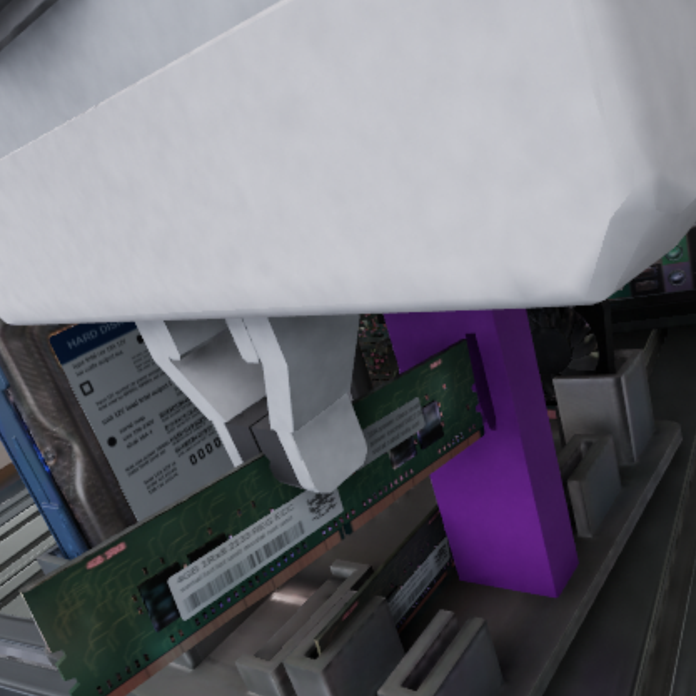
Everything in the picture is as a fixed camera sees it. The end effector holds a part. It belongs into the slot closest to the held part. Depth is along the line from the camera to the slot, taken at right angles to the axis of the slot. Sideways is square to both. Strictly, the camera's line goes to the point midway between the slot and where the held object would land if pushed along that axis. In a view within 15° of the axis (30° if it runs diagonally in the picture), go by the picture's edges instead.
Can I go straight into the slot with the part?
Not yet. Swing the part's back end 7 deg down in the image and 5 deg towards the camera, pivoting on its leading end. Then slide it straight in.
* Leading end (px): (474, 387)
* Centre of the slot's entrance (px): (481, 382)
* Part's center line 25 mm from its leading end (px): (421, 421)
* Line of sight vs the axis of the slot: 38 deg
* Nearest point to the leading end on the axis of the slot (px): (474, 388)
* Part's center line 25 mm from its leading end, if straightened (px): (432, 426)
